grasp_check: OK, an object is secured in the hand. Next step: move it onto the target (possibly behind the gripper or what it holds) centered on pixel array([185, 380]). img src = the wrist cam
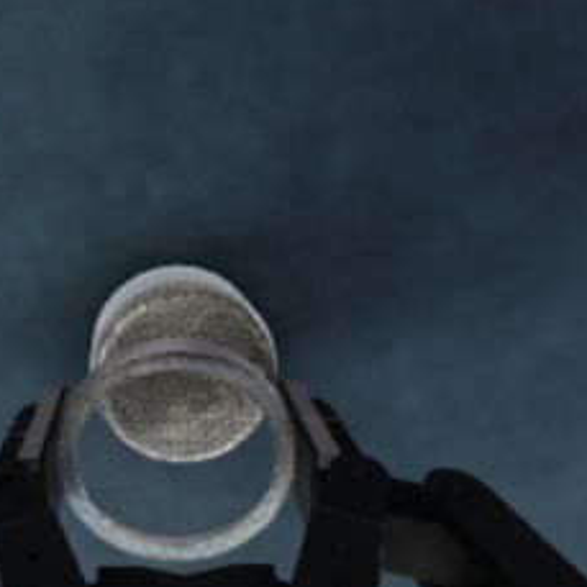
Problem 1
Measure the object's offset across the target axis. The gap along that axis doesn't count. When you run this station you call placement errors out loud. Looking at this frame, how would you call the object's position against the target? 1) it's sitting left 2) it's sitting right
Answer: 1
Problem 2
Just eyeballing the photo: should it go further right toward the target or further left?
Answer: It should go further right.
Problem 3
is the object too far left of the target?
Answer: yes
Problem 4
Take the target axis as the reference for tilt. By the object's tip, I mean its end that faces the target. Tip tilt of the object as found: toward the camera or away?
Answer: As found, the tip is tilted 3° toward the camera.
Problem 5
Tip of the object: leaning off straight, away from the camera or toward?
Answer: Toward
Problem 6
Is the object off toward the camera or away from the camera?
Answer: away from the camera
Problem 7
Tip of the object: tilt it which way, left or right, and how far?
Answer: 4° to the left
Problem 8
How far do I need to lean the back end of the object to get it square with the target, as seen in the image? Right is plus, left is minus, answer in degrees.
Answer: 4°
